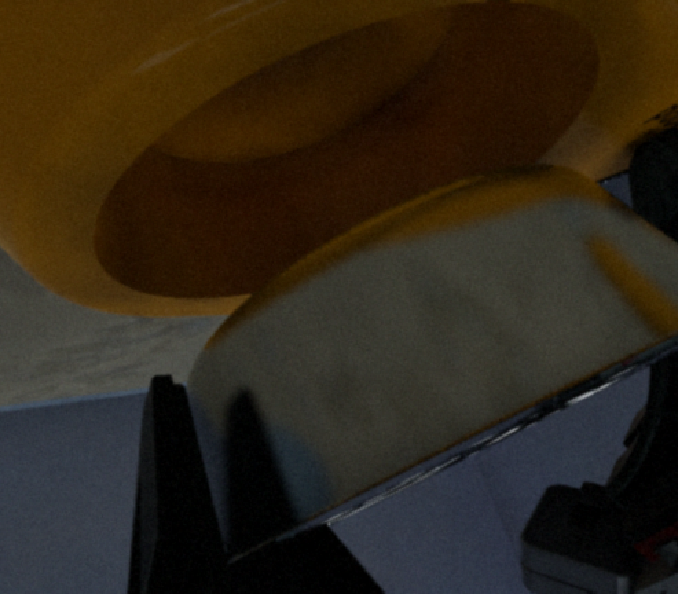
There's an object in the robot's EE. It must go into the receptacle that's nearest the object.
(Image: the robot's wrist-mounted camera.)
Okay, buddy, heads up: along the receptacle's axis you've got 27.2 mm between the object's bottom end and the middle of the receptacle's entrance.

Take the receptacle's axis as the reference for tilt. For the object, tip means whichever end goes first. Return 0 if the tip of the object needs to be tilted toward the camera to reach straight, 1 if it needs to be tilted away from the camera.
0

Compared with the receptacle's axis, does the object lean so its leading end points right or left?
Left

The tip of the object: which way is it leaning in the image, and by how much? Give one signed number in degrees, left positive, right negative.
8°

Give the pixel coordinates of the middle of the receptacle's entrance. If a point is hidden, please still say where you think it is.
(343, 194)

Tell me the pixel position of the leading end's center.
(375, 292)

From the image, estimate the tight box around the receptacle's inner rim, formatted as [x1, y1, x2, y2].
[94, 3, 598, 298]

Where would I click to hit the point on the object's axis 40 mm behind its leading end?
(462, 443)

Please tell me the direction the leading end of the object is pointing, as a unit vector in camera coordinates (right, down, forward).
[-0.42, -0.84, 0.34]

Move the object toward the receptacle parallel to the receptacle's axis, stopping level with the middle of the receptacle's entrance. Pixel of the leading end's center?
(337, 196)

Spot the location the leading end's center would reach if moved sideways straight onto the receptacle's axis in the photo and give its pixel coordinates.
(382, 290)
